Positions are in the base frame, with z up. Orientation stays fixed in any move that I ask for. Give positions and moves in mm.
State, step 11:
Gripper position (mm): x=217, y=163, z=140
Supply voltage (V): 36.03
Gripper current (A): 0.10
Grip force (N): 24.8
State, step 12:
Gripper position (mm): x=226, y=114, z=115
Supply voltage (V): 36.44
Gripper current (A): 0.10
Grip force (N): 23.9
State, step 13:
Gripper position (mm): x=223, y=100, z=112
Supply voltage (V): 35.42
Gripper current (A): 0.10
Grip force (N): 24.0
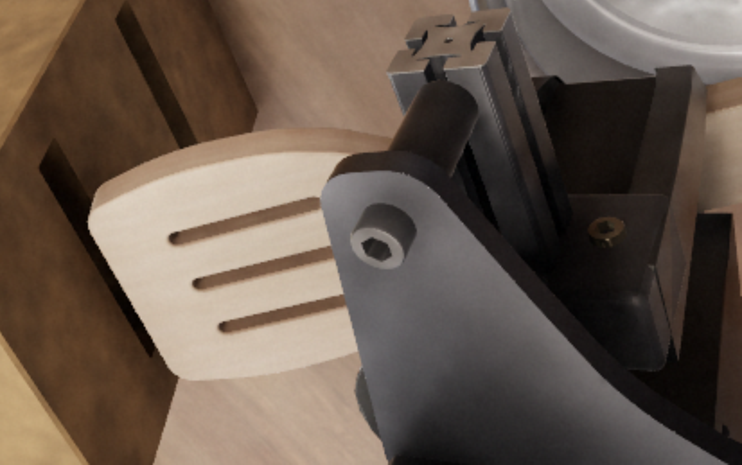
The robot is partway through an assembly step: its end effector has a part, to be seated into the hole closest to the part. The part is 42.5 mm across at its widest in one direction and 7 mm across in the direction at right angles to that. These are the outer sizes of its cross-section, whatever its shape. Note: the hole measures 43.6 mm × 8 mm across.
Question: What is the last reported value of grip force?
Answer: 24.0 N
